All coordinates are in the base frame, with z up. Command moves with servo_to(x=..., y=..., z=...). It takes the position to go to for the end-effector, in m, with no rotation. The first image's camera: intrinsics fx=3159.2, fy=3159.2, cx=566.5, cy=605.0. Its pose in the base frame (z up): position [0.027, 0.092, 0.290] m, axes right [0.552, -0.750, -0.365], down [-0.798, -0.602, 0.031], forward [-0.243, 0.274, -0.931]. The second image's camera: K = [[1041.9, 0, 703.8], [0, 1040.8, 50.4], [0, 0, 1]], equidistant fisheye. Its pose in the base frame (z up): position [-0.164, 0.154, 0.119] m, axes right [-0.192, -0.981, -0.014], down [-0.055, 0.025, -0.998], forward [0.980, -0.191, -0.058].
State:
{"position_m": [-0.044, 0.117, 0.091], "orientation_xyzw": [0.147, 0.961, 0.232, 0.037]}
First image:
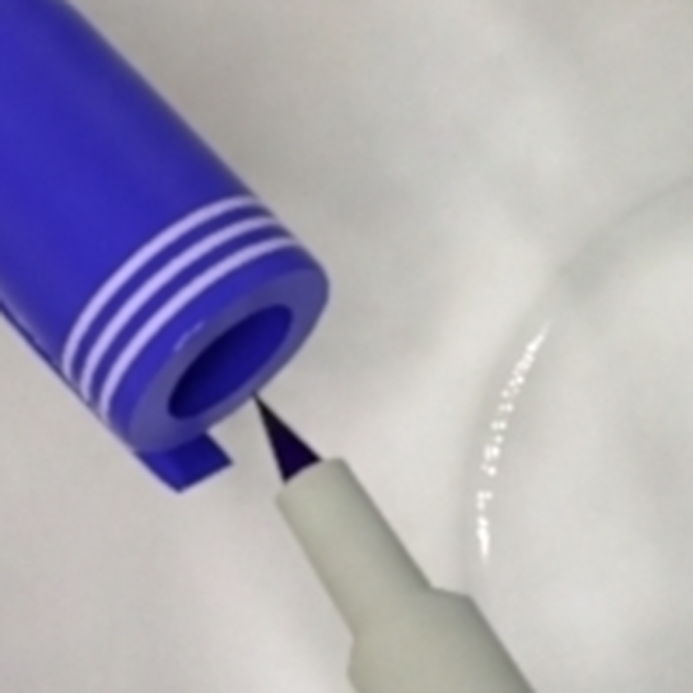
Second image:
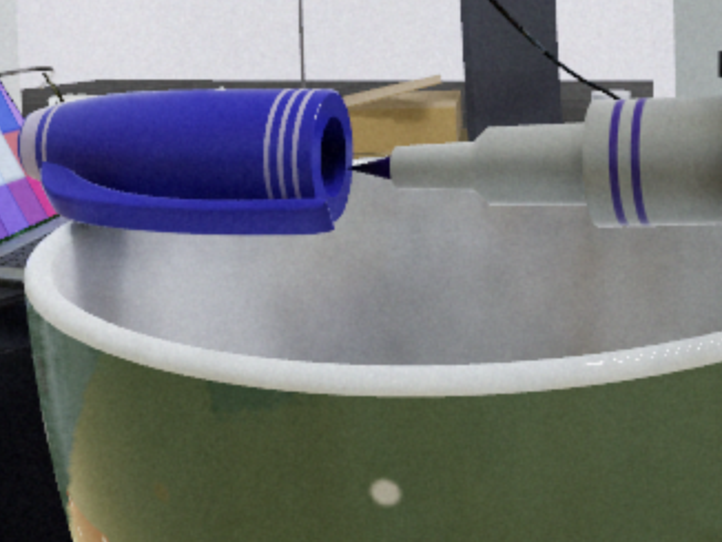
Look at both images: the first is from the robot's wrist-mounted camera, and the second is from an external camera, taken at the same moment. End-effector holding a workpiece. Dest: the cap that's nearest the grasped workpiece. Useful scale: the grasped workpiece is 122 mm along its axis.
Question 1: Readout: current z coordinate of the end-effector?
0.091 m

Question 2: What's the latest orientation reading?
[0.147, 0.961, 0.232, 0.037]

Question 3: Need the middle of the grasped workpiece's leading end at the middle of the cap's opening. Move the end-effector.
servo_to(x=-0.043, y=0.119, z=0.092)
